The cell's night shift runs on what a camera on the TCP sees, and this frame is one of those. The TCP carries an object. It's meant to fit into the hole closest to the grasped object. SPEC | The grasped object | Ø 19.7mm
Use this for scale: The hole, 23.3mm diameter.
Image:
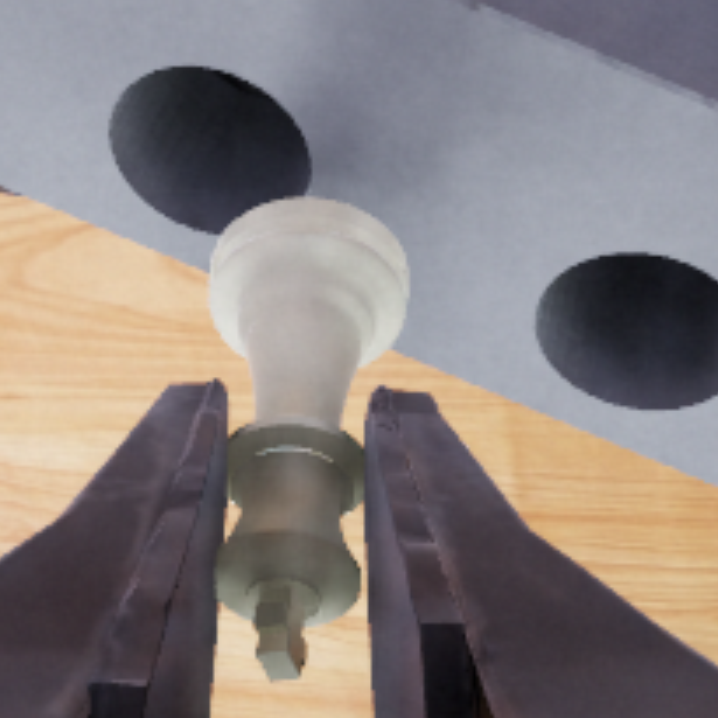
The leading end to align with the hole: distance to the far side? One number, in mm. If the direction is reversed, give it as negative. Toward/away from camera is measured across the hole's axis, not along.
6.6
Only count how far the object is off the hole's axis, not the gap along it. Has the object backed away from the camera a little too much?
No
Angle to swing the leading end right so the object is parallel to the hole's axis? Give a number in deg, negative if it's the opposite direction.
11
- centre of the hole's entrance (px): (208, 153)
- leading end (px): (309, 270)
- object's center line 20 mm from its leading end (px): (297, 420)
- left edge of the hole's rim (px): (111, 111)
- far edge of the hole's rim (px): (181, 224)
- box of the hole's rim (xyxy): [109, 66, 311, 235]
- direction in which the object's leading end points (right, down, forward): [0.08, -0.63, 0.77]
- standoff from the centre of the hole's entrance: 17.4 mm
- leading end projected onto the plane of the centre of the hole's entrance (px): (349, 165)
